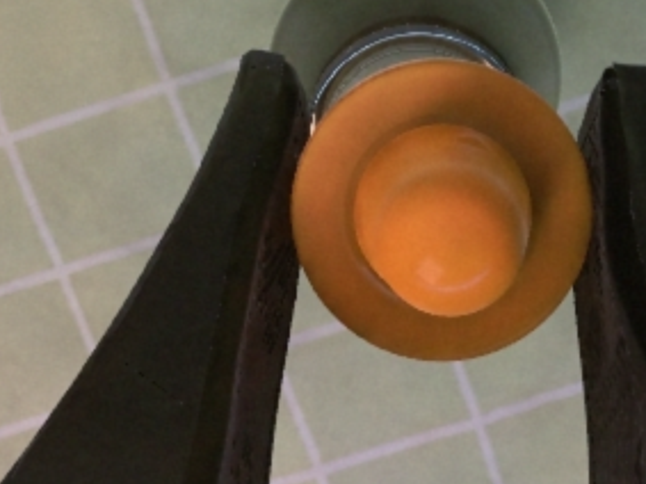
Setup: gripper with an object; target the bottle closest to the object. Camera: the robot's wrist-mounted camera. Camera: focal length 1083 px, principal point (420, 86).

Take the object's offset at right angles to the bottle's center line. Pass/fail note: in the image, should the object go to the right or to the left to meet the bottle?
To the left

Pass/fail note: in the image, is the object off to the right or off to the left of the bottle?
Off to the right

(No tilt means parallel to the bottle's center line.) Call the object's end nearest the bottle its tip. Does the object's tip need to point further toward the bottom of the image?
No

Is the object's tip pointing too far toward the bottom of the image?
Yes

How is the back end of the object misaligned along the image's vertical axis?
Tilted up
